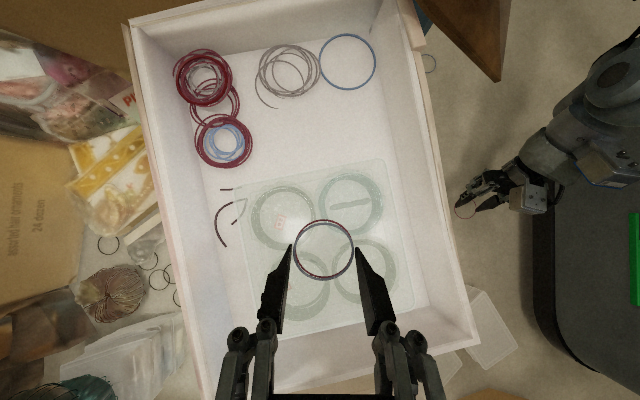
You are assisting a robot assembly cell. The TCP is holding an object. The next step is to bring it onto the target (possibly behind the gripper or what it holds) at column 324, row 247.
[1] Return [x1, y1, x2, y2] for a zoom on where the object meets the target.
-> [160, 80, 480, 400]
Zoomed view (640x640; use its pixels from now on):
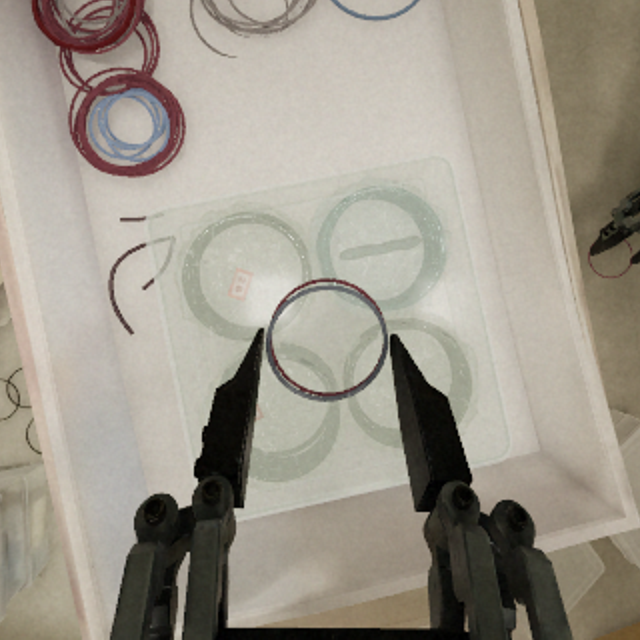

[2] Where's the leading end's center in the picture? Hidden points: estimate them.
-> (327, 343)

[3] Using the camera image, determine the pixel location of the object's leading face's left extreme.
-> (266, 344)

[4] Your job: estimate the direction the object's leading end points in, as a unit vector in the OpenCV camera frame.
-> [-0.05, -0.15, 0.99]

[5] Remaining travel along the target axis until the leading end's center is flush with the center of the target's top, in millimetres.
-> Unclear from nearly end-on: probably 6 to 26 mm. A look from the side would settle it.

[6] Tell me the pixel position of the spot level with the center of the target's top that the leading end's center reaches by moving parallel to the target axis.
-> (325, 334)

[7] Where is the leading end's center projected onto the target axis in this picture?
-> (331, 344)

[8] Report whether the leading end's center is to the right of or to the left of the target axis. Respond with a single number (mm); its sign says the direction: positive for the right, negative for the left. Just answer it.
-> -2

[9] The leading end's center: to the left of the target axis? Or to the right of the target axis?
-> Left

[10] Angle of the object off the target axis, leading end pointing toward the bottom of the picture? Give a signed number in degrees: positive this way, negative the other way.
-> -10.5
